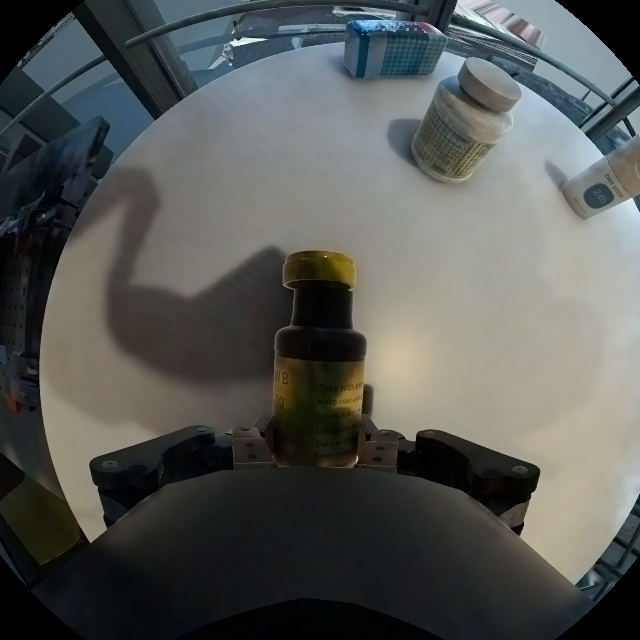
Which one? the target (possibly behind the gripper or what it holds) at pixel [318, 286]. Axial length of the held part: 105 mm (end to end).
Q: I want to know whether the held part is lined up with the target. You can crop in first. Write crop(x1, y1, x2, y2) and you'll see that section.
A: crop(160, 160, 490, 490)
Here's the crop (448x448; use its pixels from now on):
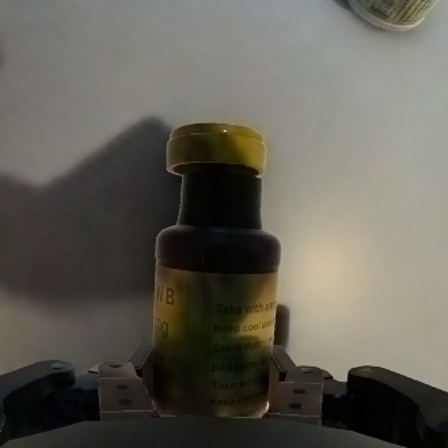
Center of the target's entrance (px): (215, 171)
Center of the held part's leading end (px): (222, 178)
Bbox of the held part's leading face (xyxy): [182, 172, 262, 184]
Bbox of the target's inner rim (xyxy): [172, 162, 259, 179]
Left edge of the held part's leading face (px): (182, 176)
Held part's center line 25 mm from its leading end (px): (218, 241)
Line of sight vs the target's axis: 79 degrees
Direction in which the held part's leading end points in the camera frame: [0.06, -1.00, 0.04]
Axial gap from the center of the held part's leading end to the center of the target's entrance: 0.0037 m
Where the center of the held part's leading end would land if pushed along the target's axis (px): (222, 169)
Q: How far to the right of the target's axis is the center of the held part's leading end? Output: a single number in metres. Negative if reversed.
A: 0.0030
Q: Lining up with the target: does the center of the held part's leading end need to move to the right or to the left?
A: Left
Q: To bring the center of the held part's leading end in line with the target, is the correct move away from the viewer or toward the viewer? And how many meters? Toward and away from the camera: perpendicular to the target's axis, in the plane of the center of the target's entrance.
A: Unclear from this view: probably between 0.0010 m toward and 0.0120 m away. A closer look or another angle would help.
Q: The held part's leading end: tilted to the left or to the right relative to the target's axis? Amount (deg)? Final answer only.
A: 1 degree right
